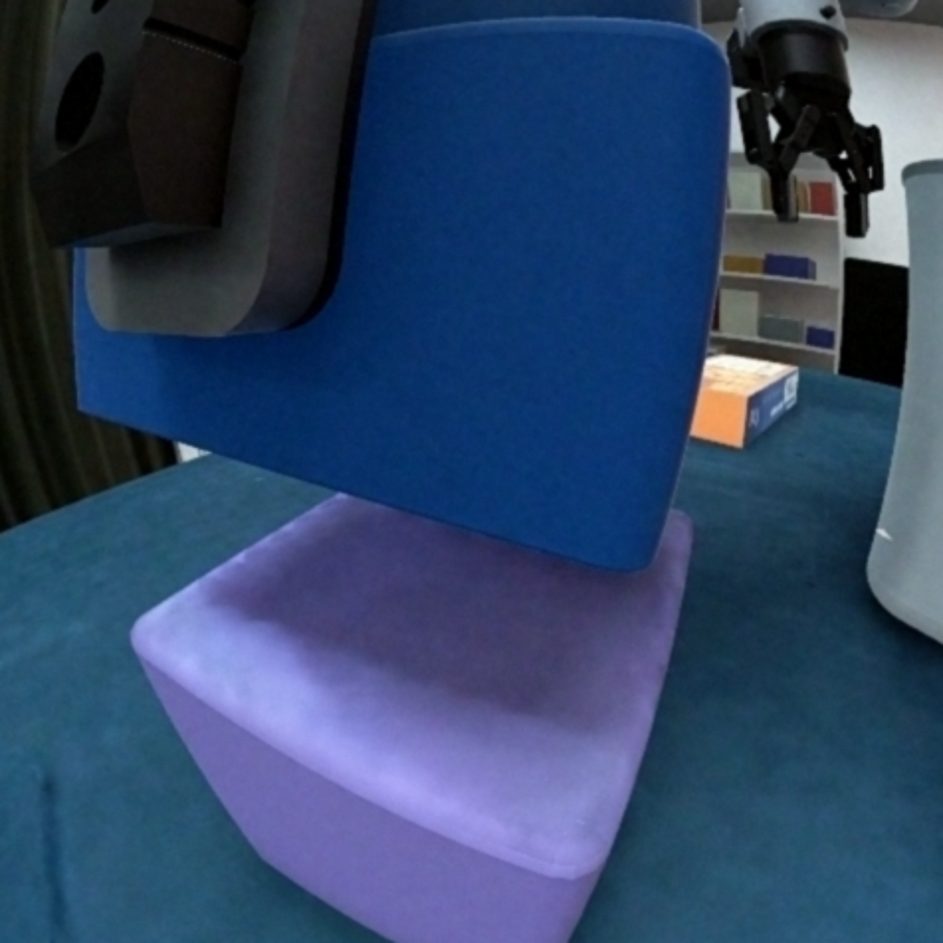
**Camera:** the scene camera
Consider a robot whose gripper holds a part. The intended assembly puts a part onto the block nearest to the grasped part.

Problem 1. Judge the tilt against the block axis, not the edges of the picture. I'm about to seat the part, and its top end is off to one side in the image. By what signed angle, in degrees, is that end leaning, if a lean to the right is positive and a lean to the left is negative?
10°
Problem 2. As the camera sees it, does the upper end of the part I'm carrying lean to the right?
Yes
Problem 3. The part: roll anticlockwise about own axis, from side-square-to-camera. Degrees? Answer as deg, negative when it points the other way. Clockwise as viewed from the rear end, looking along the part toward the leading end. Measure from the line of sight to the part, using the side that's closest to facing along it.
-27
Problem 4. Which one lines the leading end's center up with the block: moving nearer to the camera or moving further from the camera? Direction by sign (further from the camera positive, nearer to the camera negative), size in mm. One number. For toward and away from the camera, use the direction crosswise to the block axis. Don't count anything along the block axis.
-1.2
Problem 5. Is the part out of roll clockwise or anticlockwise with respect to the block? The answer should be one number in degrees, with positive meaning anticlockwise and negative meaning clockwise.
+4
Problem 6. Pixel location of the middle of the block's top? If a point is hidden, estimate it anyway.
(434, 565)
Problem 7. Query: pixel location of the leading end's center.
(417, 401)
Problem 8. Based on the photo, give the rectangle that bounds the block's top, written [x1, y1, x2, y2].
[123, 463, 692, 860]
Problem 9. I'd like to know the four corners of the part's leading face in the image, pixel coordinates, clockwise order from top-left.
(69, 410), (355, 355), (666, 415), (652, 588)
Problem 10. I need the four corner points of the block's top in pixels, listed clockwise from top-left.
(123, 620), (382, 463), (692, 507), (592, 860)
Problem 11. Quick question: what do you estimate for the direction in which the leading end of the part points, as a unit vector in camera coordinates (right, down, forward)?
[-0.10, 0.91, 0.40]
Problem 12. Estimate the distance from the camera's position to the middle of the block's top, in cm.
7.4 cm
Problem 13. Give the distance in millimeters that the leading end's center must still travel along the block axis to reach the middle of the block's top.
24.2 mm
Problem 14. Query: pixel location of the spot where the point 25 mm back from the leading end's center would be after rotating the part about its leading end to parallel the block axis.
(399, 209)
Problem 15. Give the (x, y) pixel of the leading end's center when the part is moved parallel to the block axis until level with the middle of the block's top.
(432, 561)
